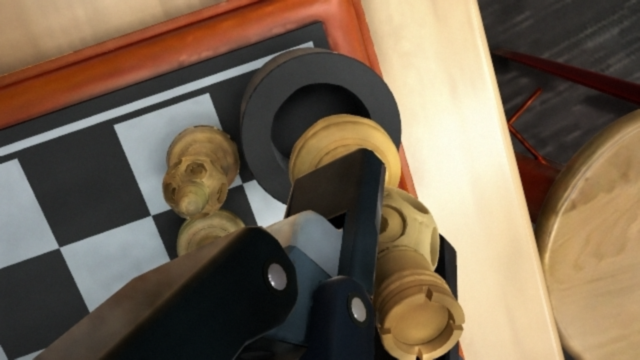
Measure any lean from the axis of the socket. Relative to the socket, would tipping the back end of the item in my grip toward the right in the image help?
No

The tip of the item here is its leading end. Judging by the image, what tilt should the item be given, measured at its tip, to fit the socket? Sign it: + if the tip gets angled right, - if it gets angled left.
3°

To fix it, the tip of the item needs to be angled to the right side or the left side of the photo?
It needs to be angled to the right side.

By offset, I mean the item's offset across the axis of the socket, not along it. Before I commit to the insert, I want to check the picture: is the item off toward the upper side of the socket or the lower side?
It's off toward the lower side in the picture.

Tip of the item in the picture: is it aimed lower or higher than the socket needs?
higher

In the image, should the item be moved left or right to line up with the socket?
Left

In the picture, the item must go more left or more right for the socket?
More left
